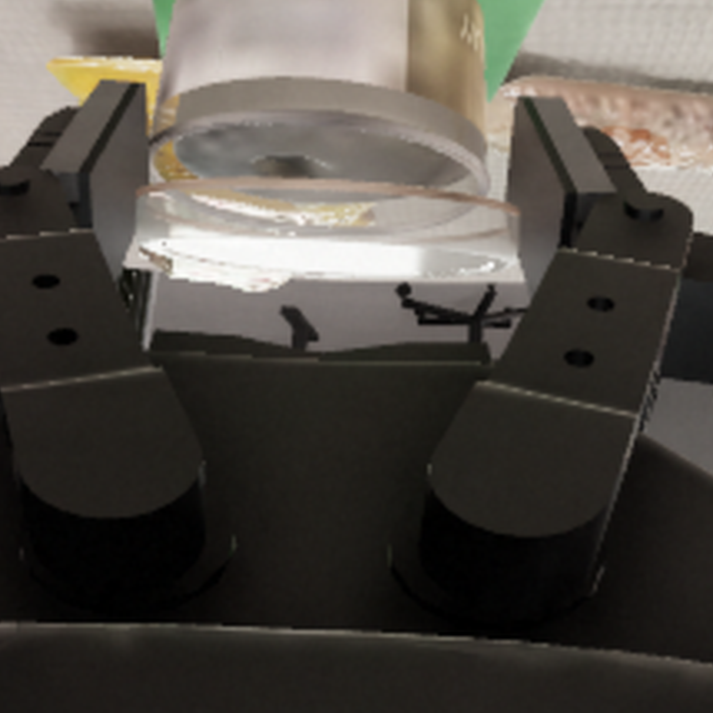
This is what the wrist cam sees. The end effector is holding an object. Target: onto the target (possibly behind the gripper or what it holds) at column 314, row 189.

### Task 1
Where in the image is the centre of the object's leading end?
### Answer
[329, 213]

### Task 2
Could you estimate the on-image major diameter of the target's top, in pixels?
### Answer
352

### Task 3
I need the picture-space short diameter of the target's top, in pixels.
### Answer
114

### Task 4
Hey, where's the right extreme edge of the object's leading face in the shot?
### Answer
[523, 220]

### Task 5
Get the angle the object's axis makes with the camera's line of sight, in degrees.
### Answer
81.6

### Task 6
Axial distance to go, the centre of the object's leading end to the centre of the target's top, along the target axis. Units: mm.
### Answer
6 mm

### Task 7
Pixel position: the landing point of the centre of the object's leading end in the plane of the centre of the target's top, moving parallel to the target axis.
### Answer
[331, 179]

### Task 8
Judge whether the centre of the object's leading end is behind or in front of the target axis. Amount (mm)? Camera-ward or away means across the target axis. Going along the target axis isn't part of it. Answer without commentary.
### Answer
6 mm in front

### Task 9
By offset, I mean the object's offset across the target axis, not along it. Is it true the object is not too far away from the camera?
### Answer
Yes

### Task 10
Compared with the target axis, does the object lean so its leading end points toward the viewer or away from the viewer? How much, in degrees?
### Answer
9.1° toward

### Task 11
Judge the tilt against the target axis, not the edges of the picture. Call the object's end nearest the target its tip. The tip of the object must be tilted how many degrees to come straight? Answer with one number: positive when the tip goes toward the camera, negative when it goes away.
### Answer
-9.1°

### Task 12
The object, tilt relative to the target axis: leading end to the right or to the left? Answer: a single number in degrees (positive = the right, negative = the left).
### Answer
-0.8

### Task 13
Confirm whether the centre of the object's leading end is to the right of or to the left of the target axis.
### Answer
Right
